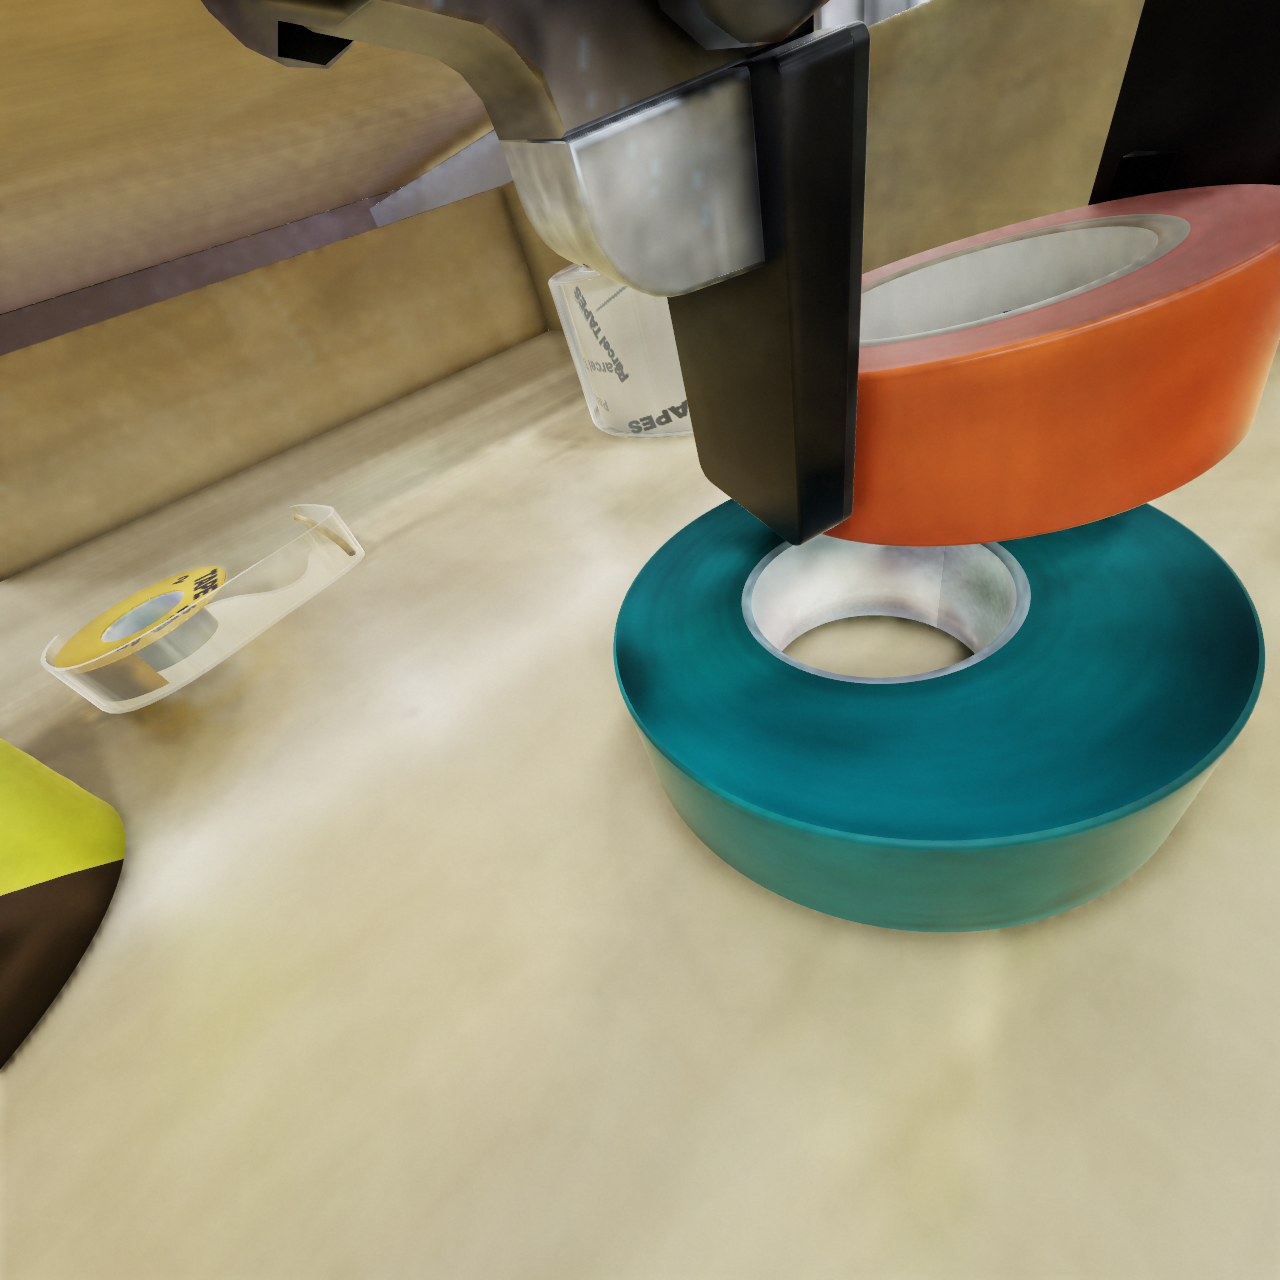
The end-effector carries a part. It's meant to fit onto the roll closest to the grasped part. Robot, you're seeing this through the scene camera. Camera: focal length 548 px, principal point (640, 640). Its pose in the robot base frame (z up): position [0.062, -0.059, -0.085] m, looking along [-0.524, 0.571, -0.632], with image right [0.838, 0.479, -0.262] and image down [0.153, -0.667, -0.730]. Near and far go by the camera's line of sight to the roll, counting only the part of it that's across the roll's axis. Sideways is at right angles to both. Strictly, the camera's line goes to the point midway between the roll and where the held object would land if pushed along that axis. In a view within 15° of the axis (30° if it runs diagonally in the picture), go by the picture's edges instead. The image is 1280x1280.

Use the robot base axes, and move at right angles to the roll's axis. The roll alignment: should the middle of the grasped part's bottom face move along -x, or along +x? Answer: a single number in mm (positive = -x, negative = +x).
7
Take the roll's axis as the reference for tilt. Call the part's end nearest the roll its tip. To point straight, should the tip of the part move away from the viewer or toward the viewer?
away
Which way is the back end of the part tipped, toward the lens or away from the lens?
Away from the lens
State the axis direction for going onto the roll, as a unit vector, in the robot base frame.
[0.00, 0.00, -1.00]
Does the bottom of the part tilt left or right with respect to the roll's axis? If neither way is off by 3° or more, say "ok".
Right
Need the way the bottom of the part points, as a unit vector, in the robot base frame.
[0.09, -0.02, -1.00]
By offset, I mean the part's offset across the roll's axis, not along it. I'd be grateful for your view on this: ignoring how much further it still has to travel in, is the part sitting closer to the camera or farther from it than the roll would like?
farther
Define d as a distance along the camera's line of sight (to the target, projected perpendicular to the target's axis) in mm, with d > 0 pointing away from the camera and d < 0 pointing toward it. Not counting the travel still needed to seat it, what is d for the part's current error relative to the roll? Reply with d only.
18
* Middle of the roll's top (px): (872, 584)
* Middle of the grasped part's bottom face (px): (965, 438)
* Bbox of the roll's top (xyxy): [610, 454, 1265, 841]
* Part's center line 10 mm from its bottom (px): (966, 360)
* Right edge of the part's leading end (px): (1246, 393)
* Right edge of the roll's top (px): (1256, 590)
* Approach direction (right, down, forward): [0.26, 0.73, 0.63]
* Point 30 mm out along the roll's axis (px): (873, 342)
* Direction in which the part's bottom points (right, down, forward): [0.33, 0.75, 0.57]
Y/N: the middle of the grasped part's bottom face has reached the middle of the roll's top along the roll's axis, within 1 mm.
No
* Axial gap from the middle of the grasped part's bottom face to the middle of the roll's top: 11 mm
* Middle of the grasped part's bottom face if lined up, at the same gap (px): (872, 513)
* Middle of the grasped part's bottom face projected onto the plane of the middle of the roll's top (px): (957, 510)
